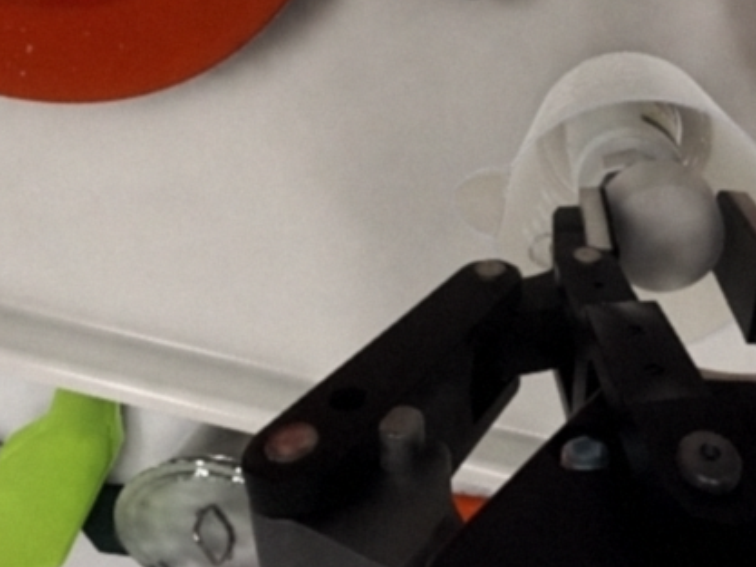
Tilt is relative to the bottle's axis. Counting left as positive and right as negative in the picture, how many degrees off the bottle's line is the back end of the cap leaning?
-4°

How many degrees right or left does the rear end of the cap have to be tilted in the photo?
4° left.

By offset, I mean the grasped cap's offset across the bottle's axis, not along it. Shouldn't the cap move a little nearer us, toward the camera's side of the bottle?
No

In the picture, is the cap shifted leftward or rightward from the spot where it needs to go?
It's shifted rightward.
